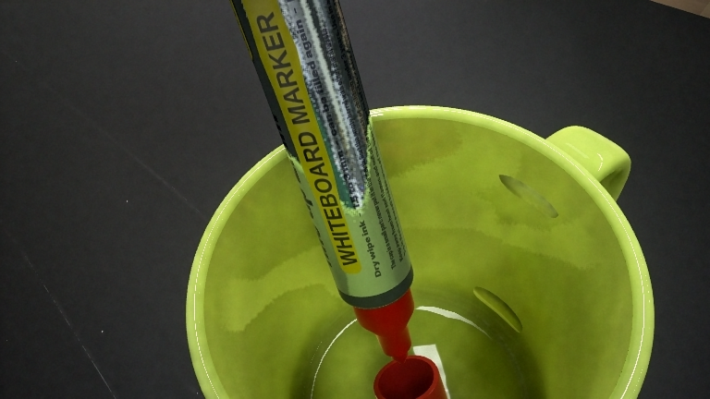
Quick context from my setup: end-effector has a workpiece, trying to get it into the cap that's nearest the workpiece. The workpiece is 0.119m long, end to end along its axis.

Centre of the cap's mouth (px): x=405, y=379
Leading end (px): x=402, y=362
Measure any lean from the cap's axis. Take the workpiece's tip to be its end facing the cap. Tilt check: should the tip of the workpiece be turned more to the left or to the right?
right
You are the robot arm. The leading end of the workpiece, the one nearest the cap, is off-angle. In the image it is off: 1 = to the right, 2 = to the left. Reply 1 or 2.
2
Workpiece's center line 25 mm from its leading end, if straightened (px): x=372, y=283
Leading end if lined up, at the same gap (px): x=398, y=359
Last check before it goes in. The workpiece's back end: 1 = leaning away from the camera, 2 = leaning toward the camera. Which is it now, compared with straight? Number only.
2
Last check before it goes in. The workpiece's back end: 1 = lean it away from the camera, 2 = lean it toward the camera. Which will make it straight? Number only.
1
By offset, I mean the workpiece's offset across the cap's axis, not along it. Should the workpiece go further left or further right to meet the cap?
left
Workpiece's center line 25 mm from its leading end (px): x=378, y=288
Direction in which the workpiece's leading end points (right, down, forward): [0.27, 0.84, 0.48]
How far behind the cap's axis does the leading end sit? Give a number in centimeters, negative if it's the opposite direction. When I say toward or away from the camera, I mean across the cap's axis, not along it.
-0.15
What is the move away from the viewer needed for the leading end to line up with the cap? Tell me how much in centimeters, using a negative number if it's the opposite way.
0.15
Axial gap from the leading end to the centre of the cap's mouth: 0.68 cm
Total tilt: 6 degrees
